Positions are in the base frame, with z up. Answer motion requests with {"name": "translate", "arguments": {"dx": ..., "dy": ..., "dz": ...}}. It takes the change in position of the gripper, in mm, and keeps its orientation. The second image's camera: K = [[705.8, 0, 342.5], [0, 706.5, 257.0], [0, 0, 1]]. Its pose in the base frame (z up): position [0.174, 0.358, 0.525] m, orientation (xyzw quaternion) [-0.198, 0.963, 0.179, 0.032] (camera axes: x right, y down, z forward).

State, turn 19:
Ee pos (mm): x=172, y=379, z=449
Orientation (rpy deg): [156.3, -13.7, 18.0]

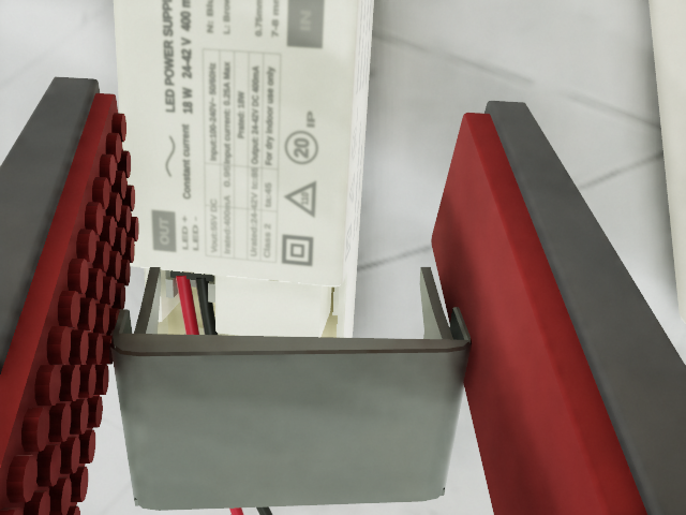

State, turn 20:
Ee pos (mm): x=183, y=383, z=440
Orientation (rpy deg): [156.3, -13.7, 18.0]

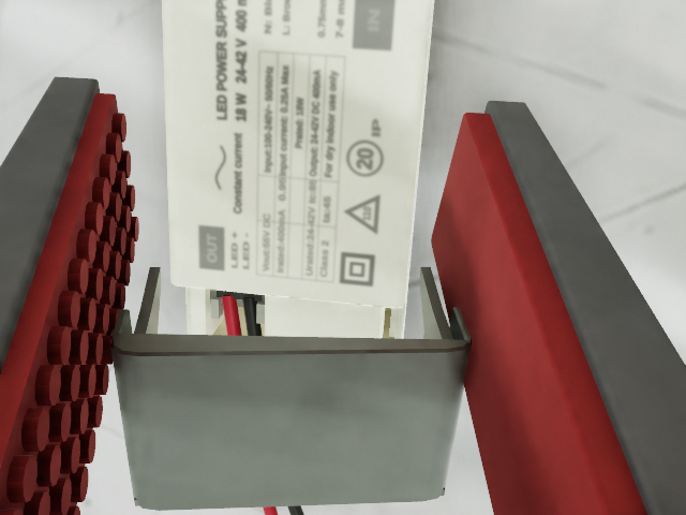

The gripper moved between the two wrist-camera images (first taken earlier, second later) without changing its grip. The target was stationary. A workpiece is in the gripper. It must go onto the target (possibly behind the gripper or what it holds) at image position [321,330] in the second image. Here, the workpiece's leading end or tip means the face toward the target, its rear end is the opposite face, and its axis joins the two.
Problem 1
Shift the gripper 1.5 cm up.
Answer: {"name": "translate", "arguments": {"dx": 0, "dy": 0, "dz": 15}}

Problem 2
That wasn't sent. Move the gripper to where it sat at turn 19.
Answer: {"name": "translate", "arguments": {"dx": -11, "dy": -4, "dz": 9}}

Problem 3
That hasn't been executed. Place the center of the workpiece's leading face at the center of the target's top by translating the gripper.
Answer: {"name": "translate", "arguments": {"dx": -4, "dy": 9, "dz": -23}}

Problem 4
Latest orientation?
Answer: [156.3, -13.7, 18.0]
